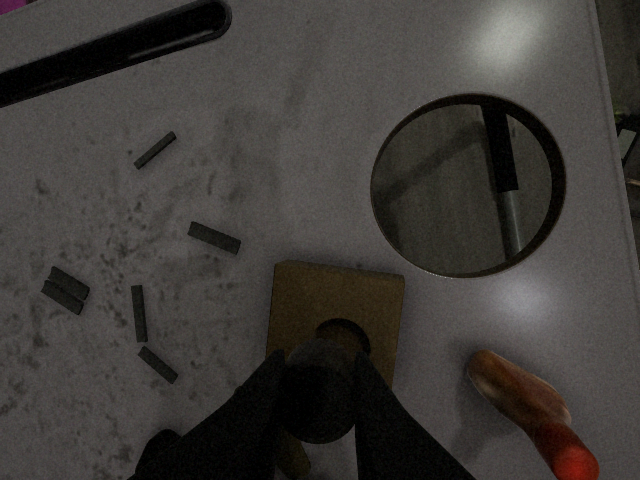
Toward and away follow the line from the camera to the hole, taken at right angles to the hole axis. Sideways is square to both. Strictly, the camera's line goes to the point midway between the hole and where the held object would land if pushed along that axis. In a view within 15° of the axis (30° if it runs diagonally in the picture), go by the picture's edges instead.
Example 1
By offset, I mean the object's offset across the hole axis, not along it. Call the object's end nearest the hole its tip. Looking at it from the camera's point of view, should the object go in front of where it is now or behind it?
behind
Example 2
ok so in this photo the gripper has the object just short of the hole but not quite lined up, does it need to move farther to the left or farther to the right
farther to the right
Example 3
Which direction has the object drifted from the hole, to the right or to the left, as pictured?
It has drifted to the left.
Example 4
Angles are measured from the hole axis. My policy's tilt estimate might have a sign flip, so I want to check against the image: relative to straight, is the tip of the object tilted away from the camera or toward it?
The tip is tilted away from the camera.
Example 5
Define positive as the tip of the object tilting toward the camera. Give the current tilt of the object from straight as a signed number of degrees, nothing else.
-5
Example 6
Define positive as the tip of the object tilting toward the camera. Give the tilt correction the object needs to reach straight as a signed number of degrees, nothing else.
5
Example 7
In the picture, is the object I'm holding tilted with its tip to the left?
Yes
